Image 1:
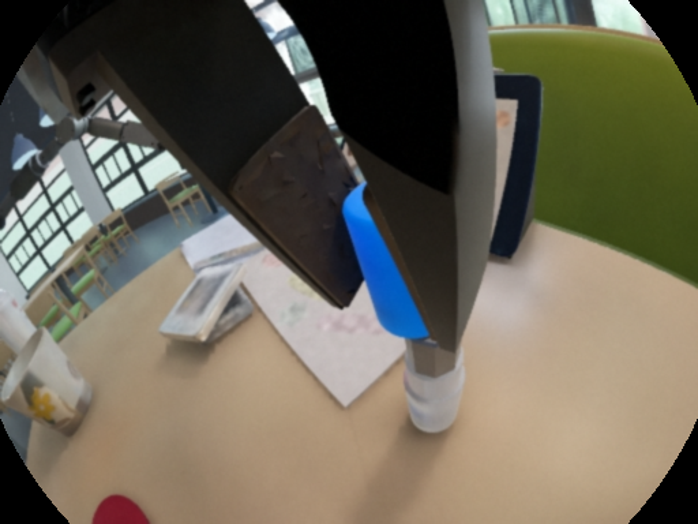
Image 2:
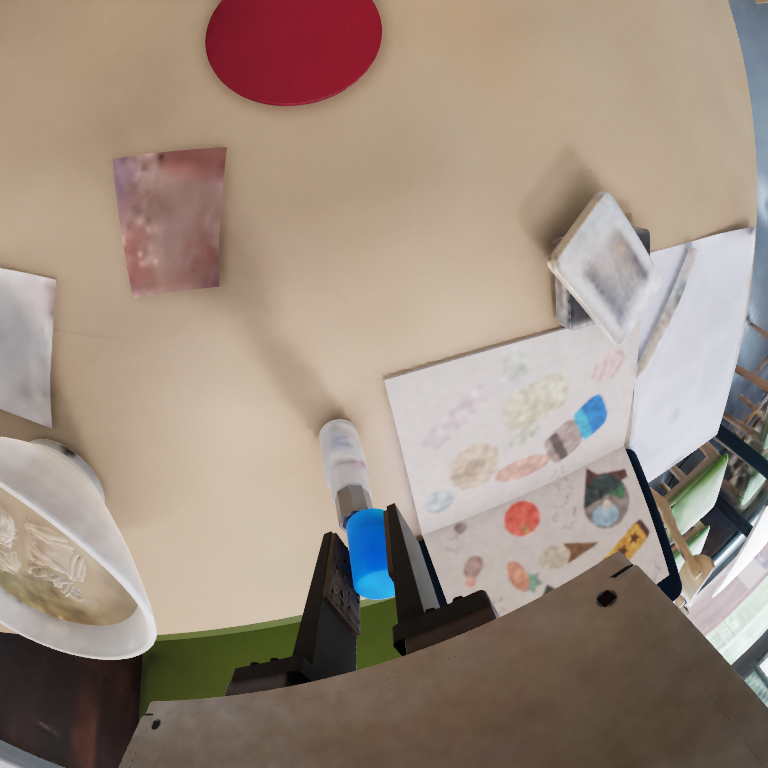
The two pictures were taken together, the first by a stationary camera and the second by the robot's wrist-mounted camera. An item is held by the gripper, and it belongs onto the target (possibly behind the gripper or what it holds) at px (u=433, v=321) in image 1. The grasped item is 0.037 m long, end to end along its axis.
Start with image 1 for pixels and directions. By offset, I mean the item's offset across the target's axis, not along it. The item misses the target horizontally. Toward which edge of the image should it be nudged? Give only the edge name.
right

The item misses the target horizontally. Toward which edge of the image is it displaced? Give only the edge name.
left

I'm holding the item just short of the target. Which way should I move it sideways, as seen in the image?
Right.

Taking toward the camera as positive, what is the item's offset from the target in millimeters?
-3.2 mm

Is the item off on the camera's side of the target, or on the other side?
the other side

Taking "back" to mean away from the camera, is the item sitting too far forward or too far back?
too far back

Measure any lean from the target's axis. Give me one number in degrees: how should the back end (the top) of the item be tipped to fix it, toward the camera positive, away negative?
-4°
